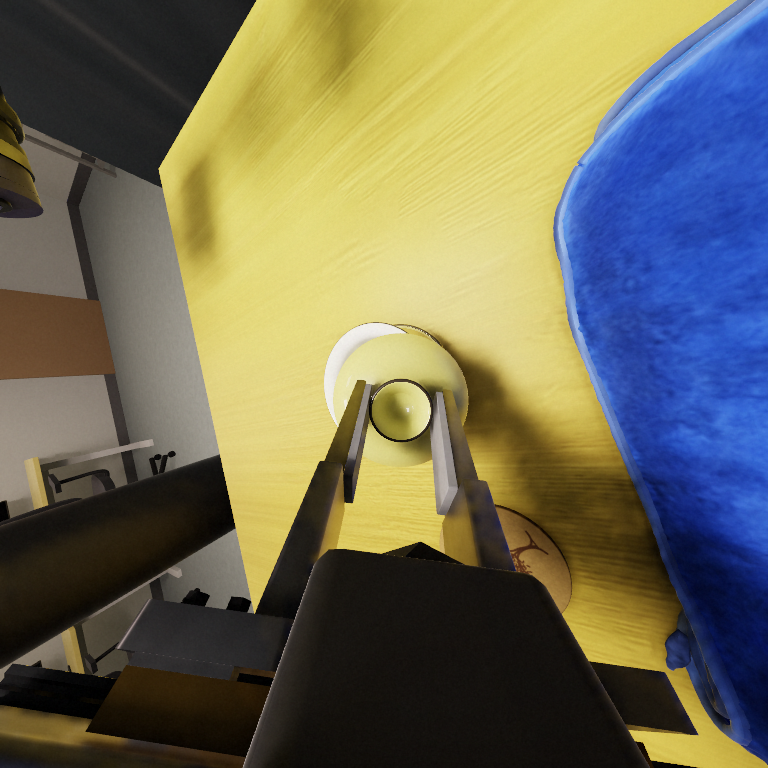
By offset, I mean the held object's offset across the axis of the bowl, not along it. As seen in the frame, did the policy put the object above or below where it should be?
Below
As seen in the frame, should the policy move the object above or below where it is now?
Above
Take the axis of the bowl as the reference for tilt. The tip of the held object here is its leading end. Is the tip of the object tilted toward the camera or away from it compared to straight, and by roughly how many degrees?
Away from the camera, 27.1°
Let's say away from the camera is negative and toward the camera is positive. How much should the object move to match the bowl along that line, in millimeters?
-27.6 mm
